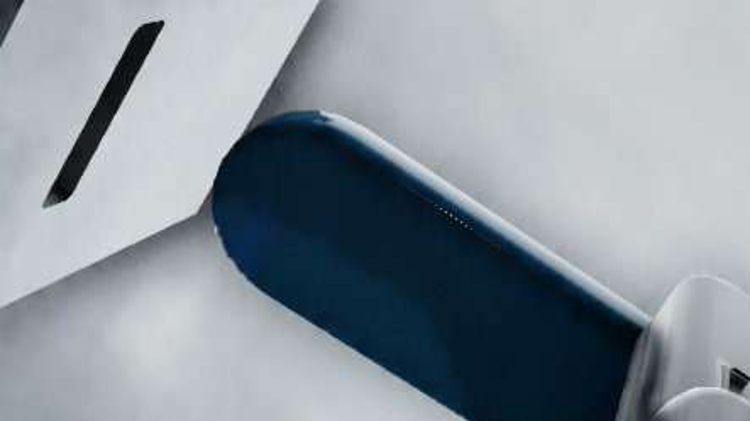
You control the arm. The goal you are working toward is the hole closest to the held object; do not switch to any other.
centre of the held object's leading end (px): (226,156)
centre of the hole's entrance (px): (102,115)
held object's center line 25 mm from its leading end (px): (553,367)
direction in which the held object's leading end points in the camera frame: [-0.83, -0.54, -0.13]
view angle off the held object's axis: 81 degrees
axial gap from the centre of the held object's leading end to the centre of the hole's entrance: 6.9 mm
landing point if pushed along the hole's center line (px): (137,93)
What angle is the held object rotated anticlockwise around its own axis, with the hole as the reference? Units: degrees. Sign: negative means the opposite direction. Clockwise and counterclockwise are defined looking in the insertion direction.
+5
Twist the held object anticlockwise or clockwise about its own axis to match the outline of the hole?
clockwise
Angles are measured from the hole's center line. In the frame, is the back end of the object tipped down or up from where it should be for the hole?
up
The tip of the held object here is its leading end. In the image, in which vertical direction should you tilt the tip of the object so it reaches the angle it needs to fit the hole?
Up
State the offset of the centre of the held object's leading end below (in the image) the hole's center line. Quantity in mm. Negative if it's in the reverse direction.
-2.4
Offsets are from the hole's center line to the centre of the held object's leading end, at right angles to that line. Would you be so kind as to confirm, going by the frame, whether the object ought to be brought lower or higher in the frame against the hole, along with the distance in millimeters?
Lower, 2.4 mm
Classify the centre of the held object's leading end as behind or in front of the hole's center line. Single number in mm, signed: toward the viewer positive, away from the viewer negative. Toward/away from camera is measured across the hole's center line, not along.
-2.9
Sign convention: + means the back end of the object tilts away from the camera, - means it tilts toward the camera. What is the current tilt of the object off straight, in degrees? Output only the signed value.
+5
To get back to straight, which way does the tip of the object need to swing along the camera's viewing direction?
Away from the camera
